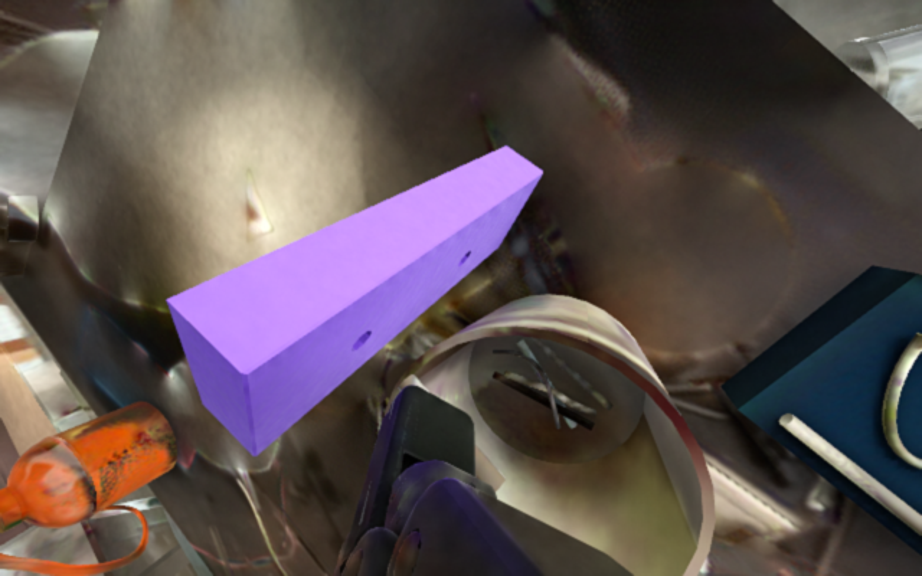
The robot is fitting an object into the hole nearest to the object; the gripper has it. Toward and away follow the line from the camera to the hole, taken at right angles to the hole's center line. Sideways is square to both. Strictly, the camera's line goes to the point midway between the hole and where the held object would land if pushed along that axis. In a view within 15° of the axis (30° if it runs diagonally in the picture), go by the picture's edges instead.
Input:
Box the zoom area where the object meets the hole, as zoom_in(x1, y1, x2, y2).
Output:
zoom_in(340, 290, 490, 440)
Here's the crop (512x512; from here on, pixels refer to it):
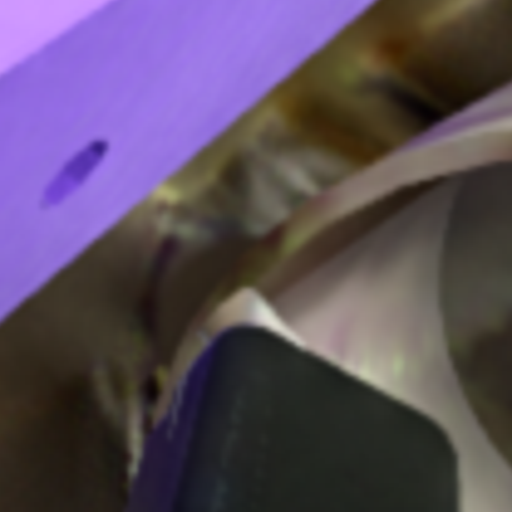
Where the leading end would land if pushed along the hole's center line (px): [76, 180]
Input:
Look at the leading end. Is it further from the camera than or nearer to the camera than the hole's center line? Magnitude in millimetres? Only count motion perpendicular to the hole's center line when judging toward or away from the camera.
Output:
1.8 mm further
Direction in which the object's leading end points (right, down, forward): [-0.69, -0.67, 0.29]
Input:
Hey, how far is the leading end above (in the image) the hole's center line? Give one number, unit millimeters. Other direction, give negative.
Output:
-0.3
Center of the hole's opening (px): [74, 174]
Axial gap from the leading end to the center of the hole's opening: 16.9 mm
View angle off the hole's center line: 74.1 degrees
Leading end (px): [225, 311]
